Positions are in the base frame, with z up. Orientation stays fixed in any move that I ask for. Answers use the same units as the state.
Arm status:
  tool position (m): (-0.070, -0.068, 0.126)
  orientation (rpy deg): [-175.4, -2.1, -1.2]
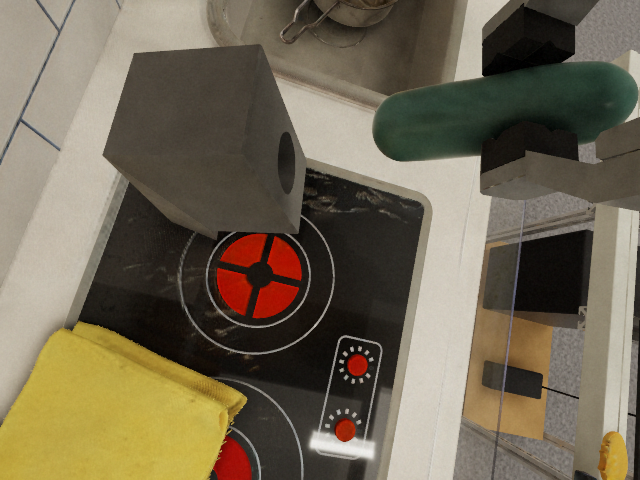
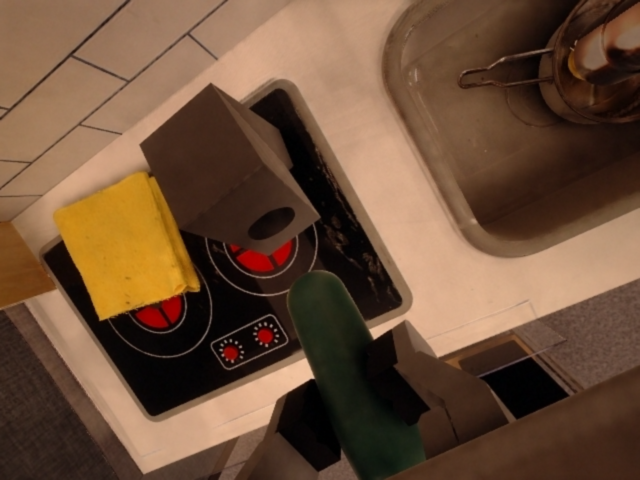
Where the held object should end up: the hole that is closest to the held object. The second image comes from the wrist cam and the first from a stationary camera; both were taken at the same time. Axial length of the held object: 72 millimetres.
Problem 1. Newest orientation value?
[-175.4, -2.1, -1.2]
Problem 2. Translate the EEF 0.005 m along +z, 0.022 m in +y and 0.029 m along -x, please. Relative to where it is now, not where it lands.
(-0.029, 0.022, 0.005)
